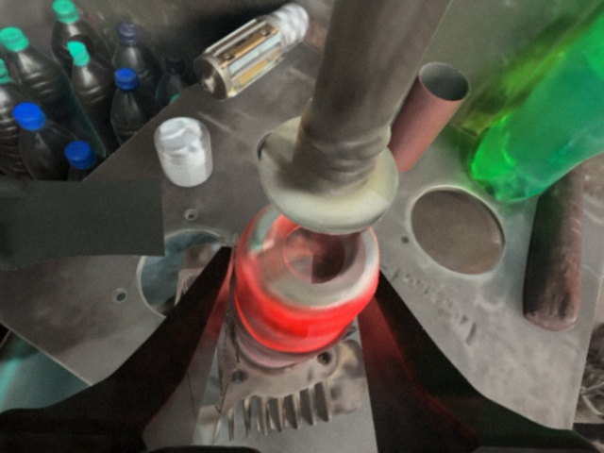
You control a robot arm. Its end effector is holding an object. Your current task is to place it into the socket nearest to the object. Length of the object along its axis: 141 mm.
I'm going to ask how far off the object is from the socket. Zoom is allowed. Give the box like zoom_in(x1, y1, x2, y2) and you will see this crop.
zoom_in(170, 120, 470, 420)
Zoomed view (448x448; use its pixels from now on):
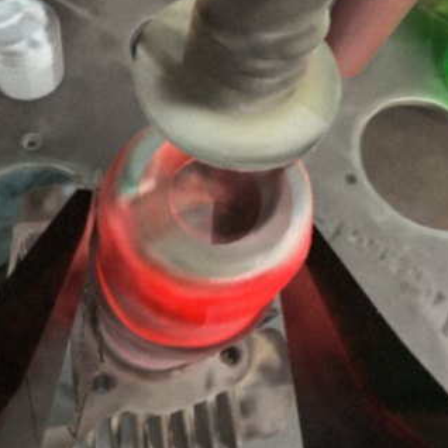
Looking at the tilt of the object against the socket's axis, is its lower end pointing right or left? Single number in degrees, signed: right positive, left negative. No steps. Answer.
1
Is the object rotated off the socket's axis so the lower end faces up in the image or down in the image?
up
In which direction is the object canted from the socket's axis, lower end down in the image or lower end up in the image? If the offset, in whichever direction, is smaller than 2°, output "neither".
up
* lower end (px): (159, 307)
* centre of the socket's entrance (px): (158, 308)
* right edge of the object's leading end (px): (217, 308)
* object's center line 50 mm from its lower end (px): (170, 285)
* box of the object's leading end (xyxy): [101, 249, 217, 369]
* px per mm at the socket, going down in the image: 2.5
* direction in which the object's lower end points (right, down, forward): [-0.13, 0.38, 0.92]
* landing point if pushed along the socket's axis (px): (159, 308)
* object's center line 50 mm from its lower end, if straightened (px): (175, 275)
